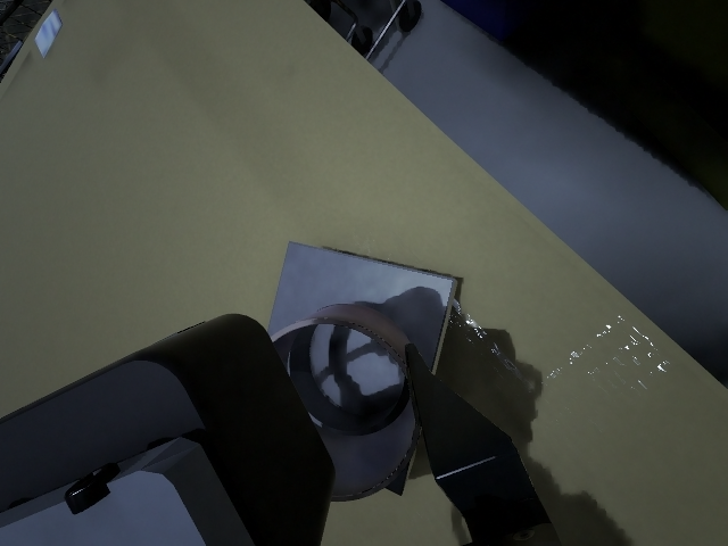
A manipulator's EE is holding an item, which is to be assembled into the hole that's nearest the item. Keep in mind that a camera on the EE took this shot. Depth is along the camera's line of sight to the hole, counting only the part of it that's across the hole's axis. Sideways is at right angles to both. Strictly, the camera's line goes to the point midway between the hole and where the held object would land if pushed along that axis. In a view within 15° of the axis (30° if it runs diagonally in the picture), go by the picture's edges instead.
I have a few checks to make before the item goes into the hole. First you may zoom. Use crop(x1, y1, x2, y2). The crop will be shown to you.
crop(180, 230, 470, 520)
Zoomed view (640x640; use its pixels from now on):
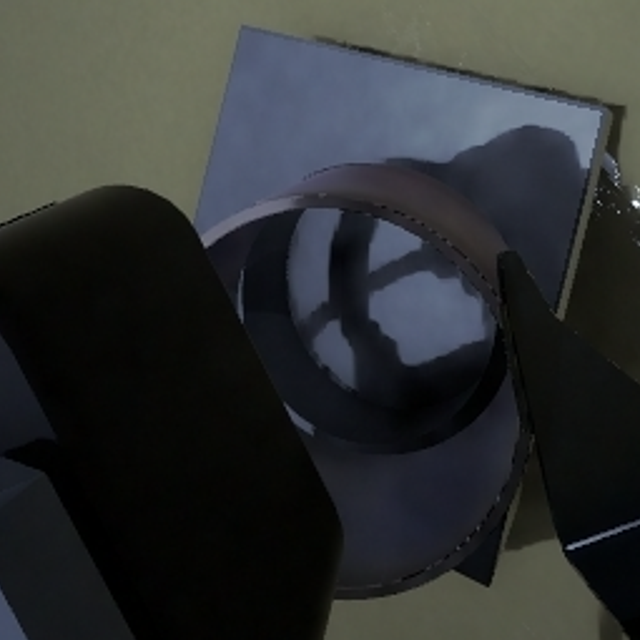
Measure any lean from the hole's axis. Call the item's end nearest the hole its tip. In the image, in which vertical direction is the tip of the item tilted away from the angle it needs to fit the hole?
Up
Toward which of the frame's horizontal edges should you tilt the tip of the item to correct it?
Toward the bottom edge
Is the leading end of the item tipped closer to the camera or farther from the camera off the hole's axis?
Farther
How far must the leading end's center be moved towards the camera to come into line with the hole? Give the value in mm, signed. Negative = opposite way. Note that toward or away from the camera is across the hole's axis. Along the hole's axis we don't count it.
-10
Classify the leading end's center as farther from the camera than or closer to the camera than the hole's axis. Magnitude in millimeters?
Closer, 10 mm
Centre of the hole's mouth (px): x=360, y=301
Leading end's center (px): x=372, y=314
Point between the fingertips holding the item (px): x=349, y=345
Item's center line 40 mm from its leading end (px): x=334, y=381
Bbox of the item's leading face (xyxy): [229, 163, 526, 464]
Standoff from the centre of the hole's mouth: 18 mm
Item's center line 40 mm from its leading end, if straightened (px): x=303, y=358
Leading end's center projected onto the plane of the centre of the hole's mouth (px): x=395, y=300
